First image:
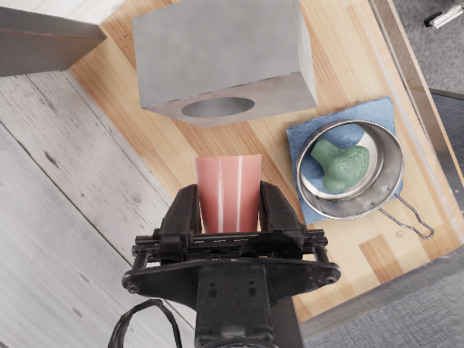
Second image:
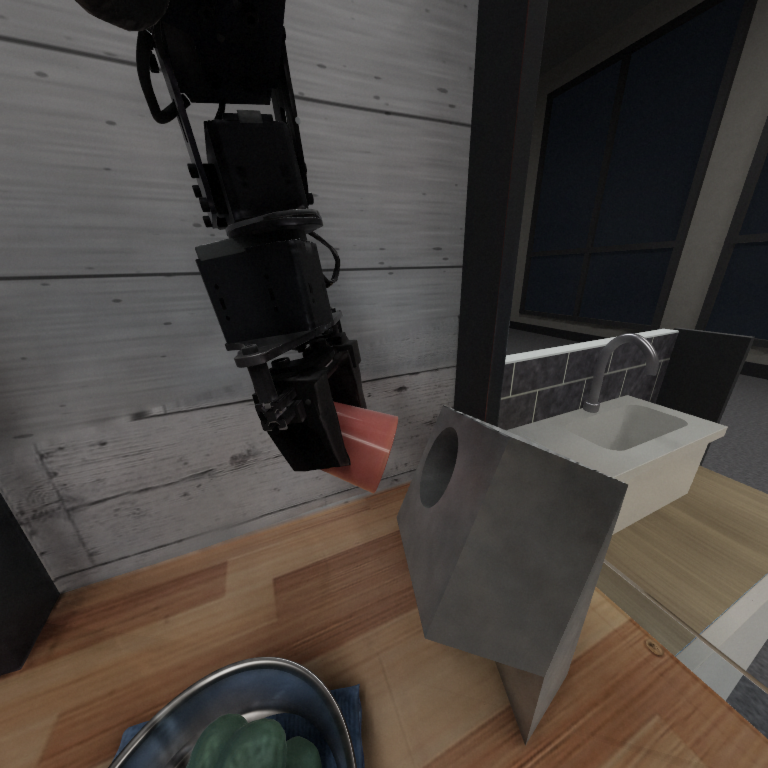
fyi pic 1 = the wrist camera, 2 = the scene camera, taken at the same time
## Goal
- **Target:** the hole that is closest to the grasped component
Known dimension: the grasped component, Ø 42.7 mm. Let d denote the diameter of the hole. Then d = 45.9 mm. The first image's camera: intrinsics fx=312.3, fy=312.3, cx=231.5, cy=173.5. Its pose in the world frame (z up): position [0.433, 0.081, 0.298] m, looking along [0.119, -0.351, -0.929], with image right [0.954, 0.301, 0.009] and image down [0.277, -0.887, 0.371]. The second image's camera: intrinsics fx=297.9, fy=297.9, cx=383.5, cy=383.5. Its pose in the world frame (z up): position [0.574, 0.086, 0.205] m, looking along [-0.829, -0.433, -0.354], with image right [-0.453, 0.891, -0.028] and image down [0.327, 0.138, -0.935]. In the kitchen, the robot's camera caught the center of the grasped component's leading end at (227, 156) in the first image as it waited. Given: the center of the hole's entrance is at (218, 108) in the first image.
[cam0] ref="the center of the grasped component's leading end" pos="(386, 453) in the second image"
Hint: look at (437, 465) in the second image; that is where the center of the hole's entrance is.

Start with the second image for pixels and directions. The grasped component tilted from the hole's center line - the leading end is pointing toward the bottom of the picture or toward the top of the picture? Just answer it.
up

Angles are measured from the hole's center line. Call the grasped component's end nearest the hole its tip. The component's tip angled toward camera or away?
toward

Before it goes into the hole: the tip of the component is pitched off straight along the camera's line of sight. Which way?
Toward the lens

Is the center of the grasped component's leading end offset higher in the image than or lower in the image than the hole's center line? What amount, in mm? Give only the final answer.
4.0 mm lower

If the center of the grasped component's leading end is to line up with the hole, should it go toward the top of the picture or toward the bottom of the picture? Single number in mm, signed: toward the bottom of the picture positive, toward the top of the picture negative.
-4.0

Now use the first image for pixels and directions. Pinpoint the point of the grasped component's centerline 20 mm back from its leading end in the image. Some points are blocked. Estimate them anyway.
(228, 187)

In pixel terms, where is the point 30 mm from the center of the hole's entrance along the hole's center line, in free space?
(223, 156)

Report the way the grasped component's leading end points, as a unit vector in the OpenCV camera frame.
[-0.05, -1.00, -0.05]

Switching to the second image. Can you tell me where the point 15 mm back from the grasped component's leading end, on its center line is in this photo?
(360, 445)

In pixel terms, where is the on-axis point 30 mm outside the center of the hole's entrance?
(387, 446)

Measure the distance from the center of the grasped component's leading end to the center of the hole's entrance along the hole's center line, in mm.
29.7

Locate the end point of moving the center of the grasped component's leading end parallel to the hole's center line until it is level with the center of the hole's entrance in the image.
(435, 472)

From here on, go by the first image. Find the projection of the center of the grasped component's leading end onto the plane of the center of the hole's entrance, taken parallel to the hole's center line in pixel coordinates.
(222, 109)
